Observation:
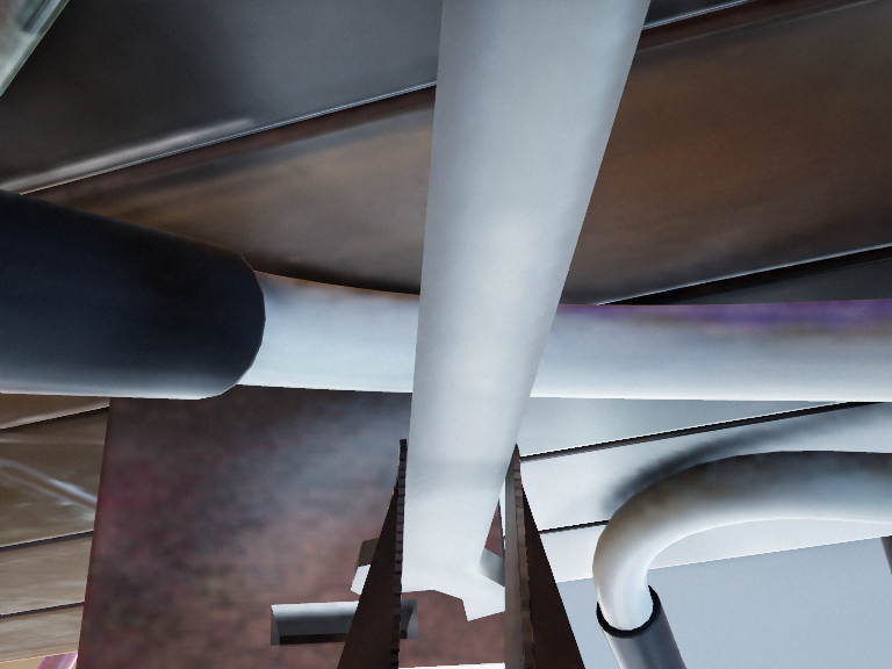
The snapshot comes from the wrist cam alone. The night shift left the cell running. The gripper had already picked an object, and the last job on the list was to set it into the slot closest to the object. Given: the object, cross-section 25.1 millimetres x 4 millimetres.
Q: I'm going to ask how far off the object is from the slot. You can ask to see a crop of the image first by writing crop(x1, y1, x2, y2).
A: crop(250, 139, 780, 669)
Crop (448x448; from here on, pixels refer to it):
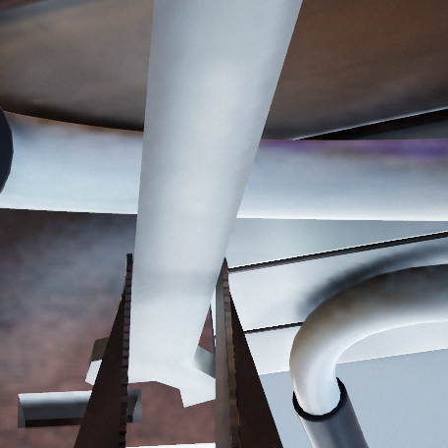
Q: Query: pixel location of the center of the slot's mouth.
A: (80, 408)
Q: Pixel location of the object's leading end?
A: (151, 392)
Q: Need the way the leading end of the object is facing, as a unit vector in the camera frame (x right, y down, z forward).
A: [-0.08, 0.54, 0.83]
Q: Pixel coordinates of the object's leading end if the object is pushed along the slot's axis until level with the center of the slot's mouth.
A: (138, 426)
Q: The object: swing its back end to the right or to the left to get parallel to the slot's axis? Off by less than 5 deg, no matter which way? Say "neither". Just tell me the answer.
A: neither
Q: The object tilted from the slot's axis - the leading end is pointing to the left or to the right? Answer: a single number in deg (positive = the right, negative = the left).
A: 1
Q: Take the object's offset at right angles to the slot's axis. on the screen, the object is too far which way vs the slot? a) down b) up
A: a
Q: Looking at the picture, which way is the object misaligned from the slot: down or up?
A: Down
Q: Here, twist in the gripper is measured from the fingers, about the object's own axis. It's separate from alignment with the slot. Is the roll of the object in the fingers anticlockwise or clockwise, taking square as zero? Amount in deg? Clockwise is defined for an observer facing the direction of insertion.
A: Clockwise, 6 deg
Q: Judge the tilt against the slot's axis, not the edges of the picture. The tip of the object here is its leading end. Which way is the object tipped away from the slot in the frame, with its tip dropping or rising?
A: dropping
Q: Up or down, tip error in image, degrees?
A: Down 3°
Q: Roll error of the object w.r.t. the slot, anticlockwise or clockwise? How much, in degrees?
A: Clockwise, 11 deg
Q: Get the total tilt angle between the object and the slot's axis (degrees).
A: 3 deg
